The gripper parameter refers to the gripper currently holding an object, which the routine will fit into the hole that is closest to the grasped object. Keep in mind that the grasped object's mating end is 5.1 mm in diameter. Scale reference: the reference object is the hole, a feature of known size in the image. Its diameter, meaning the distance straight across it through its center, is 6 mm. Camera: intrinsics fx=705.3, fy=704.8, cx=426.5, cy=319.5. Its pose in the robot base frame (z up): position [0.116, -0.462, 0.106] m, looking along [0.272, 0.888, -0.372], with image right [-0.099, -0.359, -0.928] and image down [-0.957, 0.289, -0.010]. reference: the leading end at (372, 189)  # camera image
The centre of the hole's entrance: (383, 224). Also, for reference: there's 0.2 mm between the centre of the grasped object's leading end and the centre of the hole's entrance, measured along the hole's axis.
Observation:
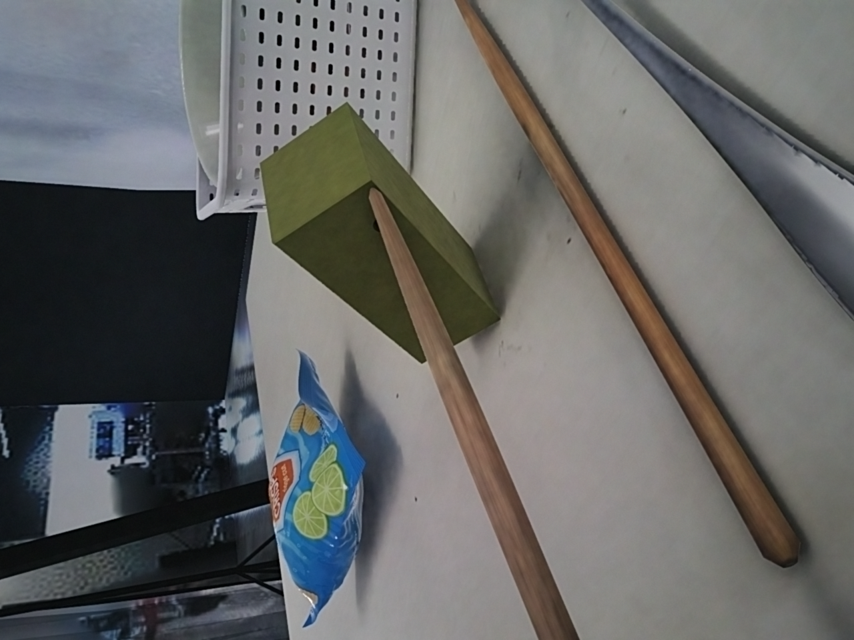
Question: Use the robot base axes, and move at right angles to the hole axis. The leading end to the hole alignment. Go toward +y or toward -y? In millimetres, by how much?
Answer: 11.2 mm +y
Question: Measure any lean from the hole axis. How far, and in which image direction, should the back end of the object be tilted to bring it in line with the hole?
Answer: 4° to the left
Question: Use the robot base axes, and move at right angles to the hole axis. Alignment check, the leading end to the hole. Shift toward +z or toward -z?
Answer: -z
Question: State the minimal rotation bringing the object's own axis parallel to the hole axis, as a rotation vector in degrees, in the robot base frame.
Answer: [-1, 3, -1]
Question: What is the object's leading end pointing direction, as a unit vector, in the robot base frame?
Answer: [0.90, 0.44, 0.06]
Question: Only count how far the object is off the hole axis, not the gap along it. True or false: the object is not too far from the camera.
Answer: True
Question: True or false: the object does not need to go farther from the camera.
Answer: False
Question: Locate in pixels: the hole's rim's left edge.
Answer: (373, 227)
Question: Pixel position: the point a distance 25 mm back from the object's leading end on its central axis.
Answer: (397, 249)
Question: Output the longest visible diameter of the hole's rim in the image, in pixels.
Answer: 21
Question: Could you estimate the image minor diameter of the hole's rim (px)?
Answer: 15
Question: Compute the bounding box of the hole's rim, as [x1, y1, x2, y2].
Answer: [373, 216, 393, 231]
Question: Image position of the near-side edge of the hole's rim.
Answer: (380, 216)
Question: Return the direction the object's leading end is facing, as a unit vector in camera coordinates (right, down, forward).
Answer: [-0.30, -0.73, 0.61]
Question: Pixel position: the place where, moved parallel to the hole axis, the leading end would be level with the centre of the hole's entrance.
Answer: (372, 189)
